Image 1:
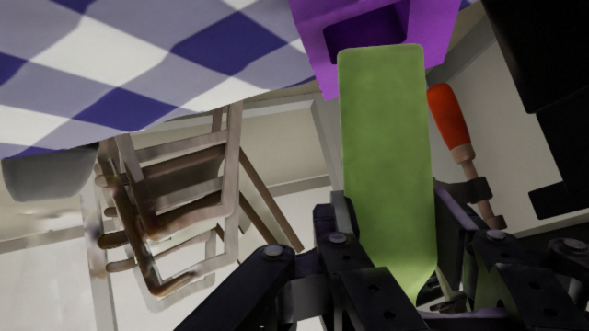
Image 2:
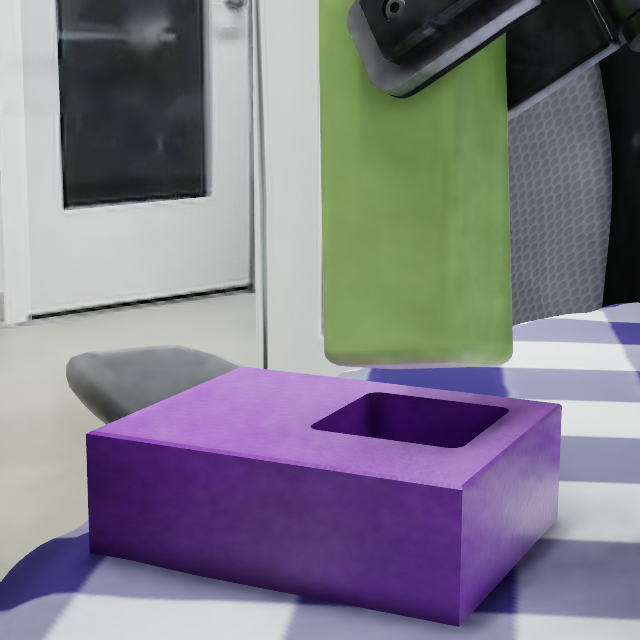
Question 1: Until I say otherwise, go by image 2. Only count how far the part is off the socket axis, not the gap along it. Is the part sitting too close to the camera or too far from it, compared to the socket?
Too close
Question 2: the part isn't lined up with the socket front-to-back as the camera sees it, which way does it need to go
back, away from the camera
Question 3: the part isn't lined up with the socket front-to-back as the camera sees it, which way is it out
forward, toward the camera
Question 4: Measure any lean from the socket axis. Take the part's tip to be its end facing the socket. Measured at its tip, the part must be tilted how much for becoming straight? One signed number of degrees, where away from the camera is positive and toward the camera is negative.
+15°
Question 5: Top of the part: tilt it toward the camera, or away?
Toward
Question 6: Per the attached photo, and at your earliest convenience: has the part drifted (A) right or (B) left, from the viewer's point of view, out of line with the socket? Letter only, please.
A
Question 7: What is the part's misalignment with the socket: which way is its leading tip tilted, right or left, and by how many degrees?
Right, 2 degrees
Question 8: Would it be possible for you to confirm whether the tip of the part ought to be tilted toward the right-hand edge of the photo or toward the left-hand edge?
It ought to be tilted toward the left-hand edge.
